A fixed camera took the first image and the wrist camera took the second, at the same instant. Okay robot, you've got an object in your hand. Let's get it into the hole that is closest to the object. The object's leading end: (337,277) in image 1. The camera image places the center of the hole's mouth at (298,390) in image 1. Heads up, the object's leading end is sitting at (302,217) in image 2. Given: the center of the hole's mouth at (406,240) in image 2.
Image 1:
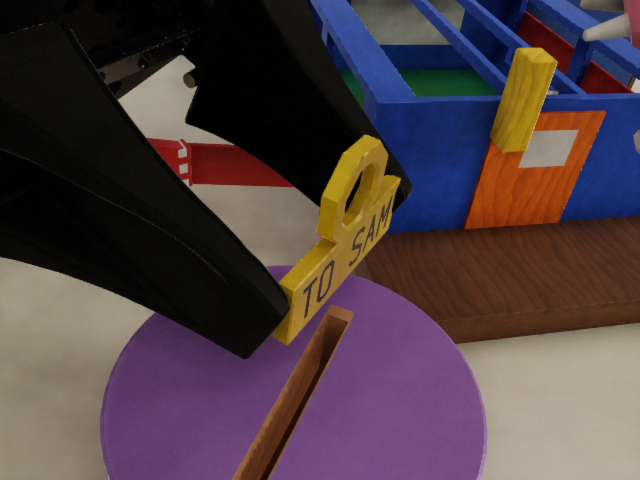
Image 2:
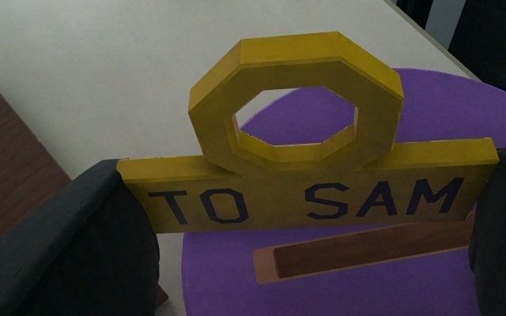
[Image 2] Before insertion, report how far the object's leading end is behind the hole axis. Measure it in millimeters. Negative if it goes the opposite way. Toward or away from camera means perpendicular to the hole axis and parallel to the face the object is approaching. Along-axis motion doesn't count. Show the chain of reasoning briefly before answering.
Image 2: leading end at (302,217), hole at (406,240)
Image 1: leading end at (337,277), hole at (298,390)
Let g be the gap along the axis, d the offset away from image 2's camera, and s the offset to the right in image 2
s ≈ -18.3 mm
In image 2 it looks -3.3 mm out along the axis: 0.4 g + 0.89 d + 0.21 s = -3.3
In image 1 it looks 27.2 mm out along the axis: 0.59 g - 0.55 d - 0.59 s = 27.2
Solving: g = 20.0 mm, d = -8.4 mm
Answer: -8.4
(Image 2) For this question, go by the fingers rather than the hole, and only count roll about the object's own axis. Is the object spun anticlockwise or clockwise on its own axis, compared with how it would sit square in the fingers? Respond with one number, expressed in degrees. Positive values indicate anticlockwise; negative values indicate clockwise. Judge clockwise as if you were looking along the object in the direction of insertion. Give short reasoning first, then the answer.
Across its leading end, its midline runs from (151,223) to (464,210)
Square in the fingers, that would run from (151,222) to (464,211)
So it's rolled about 0°
Answer: 0
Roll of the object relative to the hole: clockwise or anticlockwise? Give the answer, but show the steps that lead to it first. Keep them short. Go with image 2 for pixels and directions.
Across its leading end, its midline runs from (151,223) to (464,210)
Matched to the hole, that would run from (149,244) to (456,189)
So it's rolled about 8° clockwise
Answer: Clockwise
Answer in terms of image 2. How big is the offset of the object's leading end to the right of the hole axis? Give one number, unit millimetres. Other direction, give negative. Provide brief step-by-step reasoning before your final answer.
Leading end at (302,217), hole at (406,240)
Gap along the axis ≈ 19.9 mm
Pushed straight in, it lands at (304,259)
Its miss has a component of 96.4 px to the left
Scale that way ≈ 5.27 px/mm
Offset = 96.4 / 5.27 = 18.3 mm
Answer: -18.3
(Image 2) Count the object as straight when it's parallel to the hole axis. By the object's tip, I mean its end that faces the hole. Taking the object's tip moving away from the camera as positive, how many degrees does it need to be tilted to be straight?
2°
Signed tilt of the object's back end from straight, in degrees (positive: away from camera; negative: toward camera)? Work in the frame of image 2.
+2°
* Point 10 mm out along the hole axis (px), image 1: (301,363)
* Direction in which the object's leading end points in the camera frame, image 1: [-0.12, 0.76, 0.64]
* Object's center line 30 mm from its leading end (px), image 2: (293,94)
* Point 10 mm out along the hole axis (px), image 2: (415,219)
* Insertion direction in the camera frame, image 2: [0.11, 0.52, 0.85]
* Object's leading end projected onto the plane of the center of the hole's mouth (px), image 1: (329,332)
